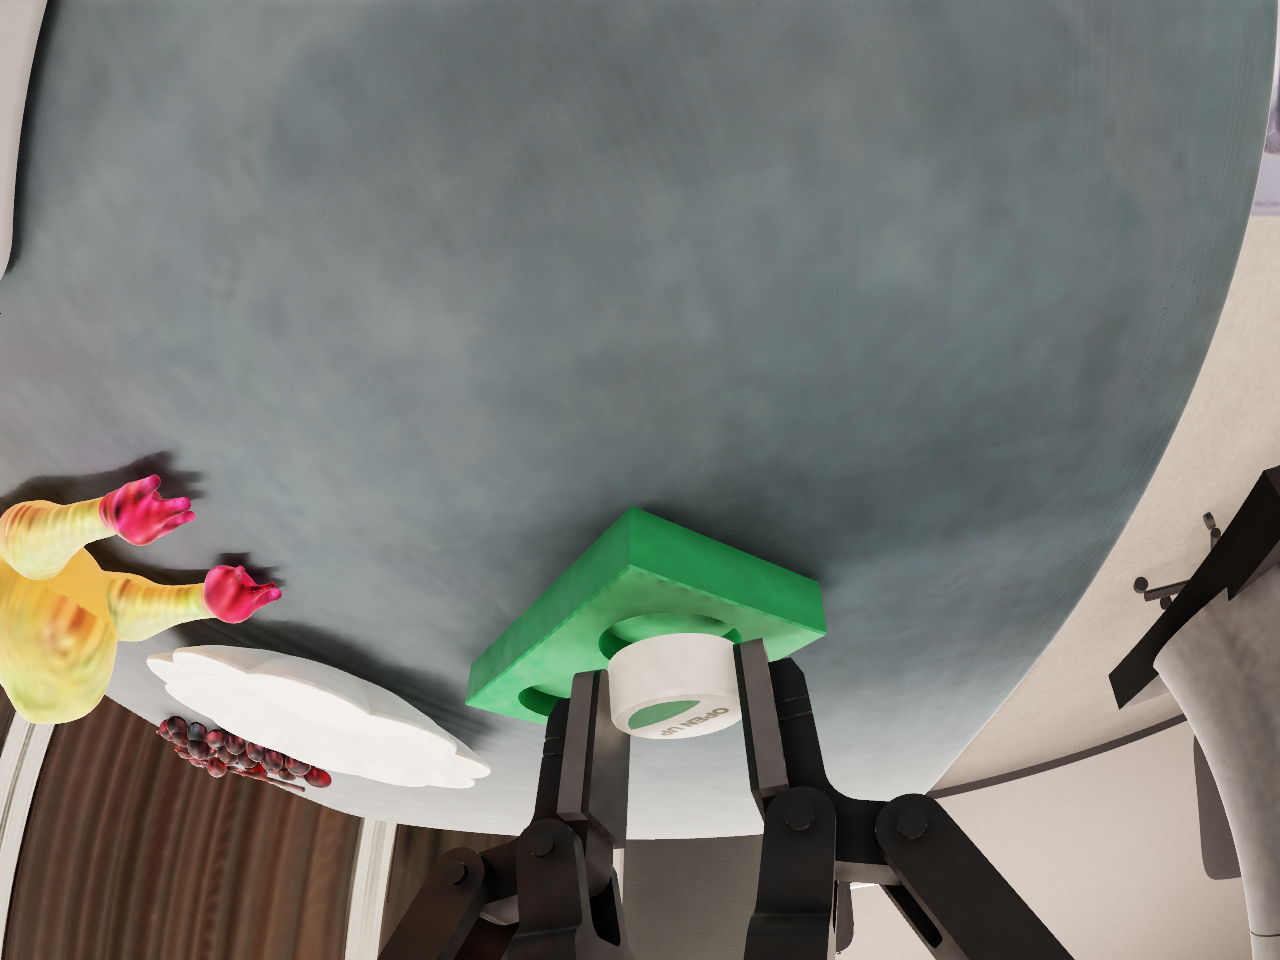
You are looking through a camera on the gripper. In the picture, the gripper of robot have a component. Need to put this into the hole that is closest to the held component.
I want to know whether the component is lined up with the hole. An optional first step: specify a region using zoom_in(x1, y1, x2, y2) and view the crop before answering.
zoom_in(520, 460, 840, 780)
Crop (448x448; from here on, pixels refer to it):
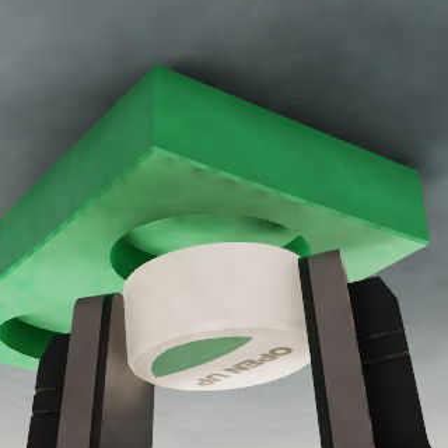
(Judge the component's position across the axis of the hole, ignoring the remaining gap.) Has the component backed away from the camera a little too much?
No
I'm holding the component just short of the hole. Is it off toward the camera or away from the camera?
It's off toward the camera.
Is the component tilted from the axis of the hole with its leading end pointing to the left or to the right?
left
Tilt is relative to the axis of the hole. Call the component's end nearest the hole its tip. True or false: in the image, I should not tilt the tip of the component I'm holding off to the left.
True
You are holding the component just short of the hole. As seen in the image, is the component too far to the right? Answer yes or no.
Yes
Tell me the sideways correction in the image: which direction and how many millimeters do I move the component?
Left, 1.2 mm
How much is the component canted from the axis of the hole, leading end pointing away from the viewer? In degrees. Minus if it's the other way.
+1.2
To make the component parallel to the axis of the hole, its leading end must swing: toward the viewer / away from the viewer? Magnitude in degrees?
toward, 1.2 deg
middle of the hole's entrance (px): [210, 261]
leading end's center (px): [217, 285]
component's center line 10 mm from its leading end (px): [223, 340]
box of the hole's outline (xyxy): [109, 213, 311, 300]
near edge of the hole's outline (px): [209, 213]
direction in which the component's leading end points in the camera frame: [-0.06, -0.73, 0.68]
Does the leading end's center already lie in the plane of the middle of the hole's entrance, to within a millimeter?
no
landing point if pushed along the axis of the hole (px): [217, 239]
